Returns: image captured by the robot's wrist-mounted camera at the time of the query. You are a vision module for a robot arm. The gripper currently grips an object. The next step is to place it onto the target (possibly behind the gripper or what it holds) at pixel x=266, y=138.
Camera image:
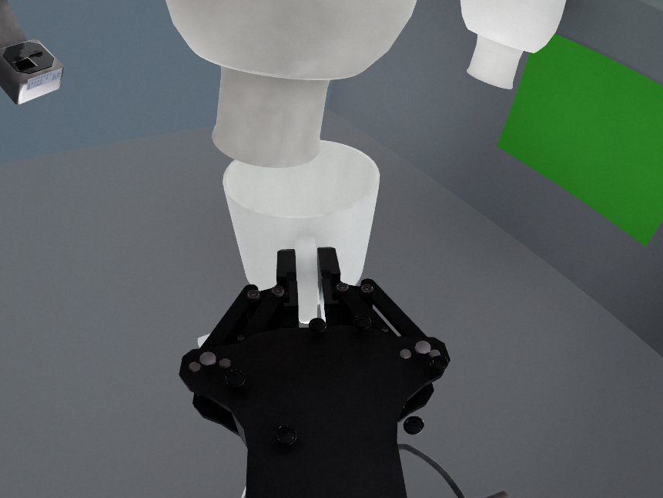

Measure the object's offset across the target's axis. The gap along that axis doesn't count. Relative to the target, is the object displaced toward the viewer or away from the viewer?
Toward the viewer
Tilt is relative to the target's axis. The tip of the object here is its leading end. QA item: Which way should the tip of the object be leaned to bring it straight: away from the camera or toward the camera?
The tip should be leaned 3° toward the camera.
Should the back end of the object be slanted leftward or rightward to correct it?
It should be slanted leftward.
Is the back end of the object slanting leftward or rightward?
It slants rightward.
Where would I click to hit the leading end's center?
(301, 171)
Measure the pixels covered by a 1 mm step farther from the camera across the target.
0.8
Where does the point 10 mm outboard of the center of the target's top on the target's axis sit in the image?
(264, 153)
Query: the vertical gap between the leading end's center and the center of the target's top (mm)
16.8
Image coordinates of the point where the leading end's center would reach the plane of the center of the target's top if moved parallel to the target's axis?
(305, 146)
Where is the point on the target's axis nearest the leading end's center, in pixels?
(263, 163)
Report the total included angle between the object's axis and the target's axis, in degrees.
11
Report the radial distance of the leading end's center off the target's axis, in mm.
22.5
